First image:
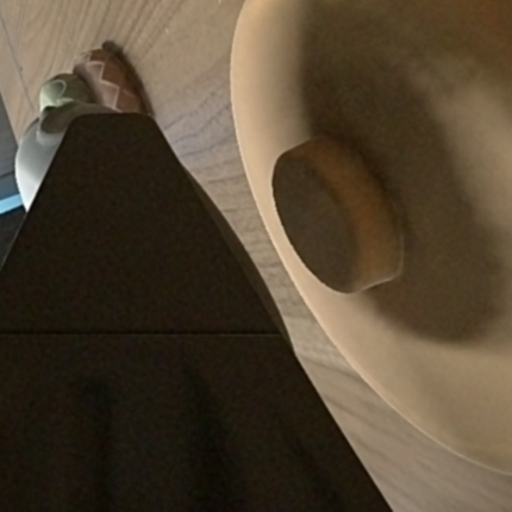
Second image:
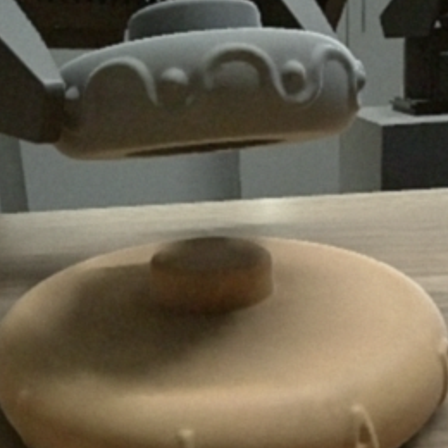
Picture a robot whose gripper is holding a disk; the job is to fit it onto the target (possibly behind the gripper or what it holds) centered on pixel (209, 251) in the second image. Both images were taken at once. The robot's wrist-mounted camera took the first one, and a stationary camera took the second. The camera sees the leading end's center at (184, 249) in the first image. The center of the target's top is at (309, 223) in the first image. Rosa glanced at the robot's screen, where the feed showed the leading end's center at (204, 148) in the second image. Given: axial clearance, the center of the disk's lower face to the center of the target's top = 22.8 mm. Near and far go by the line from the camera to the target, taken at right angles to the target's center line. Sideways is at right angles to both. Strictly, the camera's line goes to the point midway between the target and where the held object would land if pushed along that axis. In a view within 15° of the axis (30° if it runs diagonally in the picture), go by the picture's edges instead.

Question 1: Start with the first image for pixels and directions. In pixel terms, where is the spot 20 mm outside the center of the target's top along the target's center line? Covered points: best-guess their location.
(208, 267)
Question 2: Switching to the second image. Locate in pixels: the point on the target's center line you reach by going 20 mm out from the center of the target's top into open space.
(204, 158)
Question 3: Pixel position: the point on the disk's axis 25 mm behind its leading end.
(193, 20)
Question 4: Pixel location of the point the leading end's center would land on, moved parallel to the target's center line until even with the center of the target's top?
(210, 258)
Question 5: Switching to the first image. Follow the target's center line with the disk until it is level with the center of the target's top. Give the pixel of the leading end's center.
(300, 201)
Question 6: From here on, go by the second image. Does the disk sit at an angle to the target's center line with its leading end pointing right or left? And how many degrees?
Right, 2°
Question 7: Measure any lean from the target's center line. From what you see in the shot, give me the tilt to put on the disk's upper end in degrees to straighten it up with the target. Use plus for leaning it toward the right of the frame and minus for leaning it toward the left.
2°
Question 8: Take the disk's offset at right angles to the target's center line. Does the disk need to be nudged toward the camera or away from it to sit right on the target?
Away from it
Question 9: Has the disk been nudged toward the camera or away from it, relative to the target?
Toward it
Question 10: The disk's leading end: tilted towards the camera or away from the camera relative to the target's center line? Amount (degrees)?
Towards, 12°
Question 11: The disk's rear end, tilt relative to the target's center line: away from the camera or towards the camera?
Away
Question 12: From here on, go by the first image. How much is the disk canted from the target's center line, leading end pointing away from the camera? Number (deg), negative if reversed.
0
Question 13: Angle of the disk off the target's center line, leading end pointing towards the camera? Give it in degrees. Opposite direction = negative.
0
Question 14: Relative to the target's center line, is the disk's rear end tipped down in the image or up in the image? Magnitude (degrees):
Down, 12°
